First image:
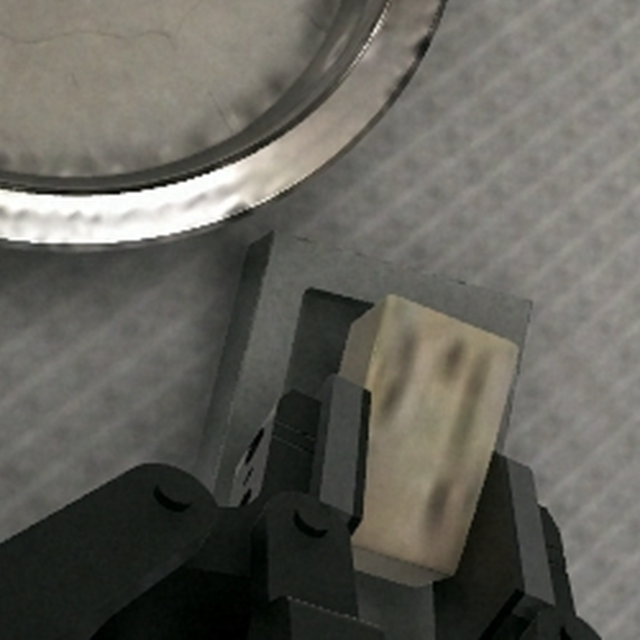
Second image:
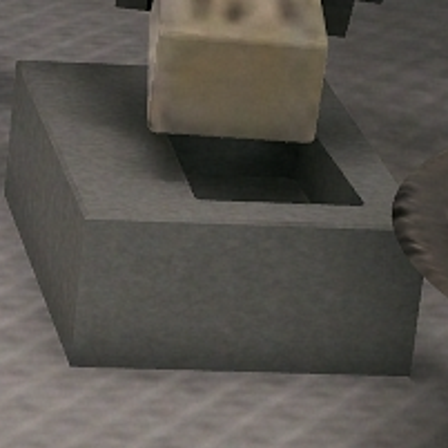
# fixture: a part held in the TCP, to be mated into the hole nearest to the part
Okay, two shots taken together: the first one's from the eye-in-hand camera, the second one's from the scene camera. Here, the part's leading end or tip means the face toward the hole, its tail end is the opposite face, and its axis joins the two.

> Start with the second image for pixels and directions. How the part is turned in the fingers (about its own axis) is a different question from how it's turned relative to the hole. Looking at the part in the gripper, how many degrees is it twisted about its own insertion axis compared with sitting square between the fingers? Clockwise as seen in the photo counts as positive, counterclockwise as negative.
-6°
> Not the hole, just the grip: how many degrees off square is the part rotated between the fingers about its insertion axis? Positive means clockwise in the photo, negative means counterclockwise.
-6°
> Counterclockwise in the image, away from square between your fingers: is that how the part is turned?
Yes
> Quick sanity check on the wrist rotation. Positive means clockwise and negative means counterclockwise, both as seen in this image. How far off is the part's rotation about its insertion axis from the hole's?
7°
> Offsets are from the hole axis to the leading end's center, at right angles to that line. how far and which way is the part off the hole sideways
6.1 mm left
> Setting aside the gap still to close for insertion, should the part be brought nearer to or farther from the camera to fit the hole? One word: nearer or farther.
nearer
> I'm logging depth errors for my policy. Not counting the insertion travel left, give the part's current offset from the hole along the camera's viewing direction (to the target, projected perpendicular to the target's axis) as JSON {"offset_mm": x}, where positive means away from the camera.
{"offset_mm": 4.1}
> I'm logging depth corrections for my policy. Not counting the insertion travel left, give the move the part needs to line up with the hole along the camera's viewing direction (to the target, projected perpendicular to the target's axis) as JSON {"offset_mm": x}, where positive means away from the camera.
{"offset_mm": -4.1}
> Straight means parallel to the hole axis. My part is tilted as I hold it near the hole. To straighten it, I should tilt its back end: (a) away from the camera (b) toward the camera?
a
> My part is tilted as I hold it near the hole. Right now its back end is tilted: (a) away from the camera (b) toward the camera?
b
